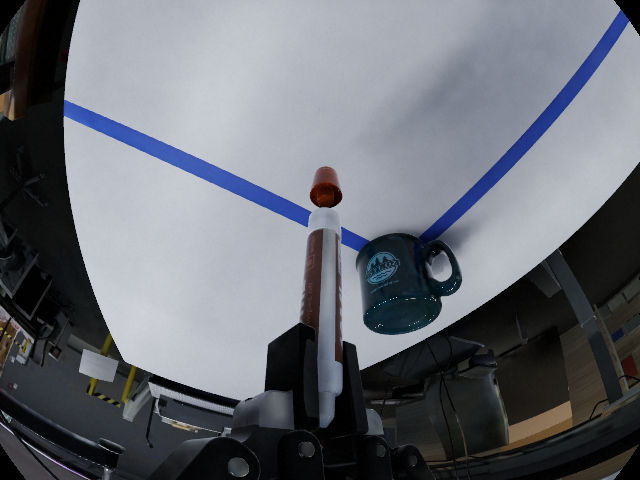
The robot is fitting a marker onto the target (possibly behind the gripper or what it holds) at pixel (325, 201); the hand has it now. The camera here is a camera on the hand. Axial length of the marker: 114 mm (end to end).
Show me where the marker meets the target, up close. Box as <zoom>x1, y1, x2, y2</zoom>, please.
<zoom>300, 170, 410, 280</zoom>
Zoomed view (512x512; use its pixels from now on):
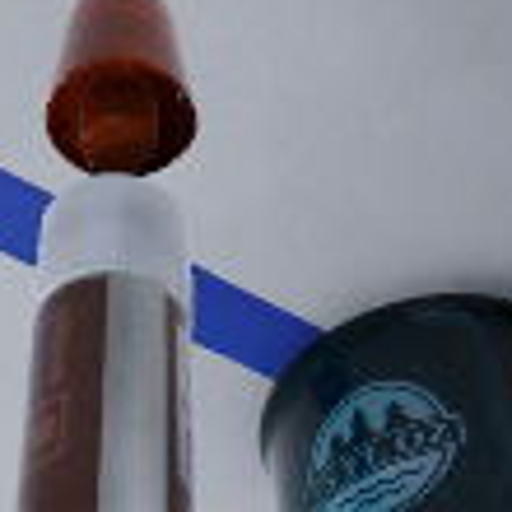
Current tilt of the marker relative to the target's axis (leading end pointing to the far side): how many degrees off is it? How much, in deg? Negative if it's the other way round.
-1
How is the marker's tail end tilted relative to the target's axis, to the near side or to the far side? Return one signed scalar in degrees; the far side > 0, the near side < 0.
1
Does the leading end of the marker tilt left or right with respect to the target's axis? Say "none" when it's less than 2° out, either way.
none
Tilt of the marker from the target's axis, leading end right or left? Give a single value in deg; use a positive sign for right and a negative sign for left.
1
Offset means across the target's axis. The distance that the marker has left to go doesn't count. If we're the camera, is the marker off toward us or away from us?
away from us
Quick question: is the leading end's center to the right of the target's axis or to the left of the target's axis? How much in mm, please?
0 mm
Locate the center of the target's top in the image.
[118, 147]
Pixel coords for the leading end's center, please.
[115, 231]
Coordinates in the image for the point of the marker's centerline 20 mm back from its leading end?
[110, 351]
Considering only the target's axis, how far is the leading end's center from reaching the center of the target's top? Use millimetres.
6 mm
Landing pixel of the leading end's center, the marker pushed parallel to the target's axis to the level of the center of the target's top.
[116, 201]
